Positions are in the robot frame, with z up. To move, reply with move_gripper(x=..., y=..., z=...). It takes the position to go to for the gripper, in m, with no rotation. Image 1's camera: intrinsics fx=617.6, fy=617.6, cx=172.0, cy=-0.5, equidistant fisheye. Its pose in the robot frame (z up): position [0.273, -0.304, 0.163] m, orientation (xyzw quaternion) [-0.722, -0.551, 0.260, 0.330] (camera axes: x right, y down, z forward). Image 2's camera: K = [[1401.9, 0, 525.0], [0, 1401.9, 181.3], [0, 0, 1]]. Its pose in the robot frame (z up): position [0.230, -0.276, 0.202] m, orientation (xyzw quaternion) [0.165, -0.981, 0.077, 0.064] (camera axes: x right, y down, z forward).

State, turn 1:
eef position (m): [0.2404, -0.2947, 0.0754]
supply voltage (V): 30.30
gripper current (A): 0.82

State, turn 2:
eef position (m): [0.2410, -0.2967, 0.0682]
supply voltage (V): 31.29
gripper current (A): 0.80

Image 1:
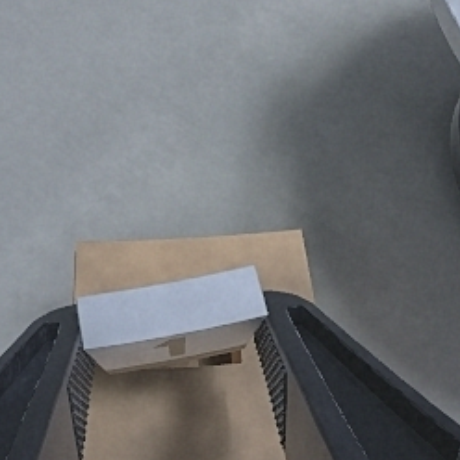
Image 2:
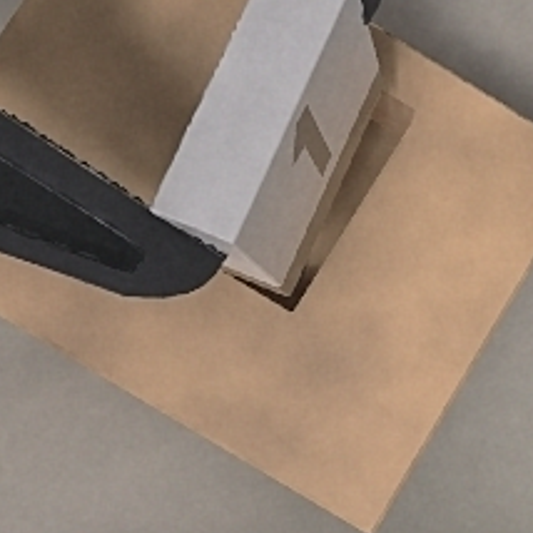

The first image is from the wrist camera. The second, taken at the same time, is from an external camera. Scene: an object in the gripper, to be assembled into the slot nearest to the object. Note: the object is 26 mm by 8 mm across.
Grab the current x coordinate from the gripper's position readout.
0.2410
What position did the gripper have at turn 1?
[0.2404, -0.2947, 0.0754]
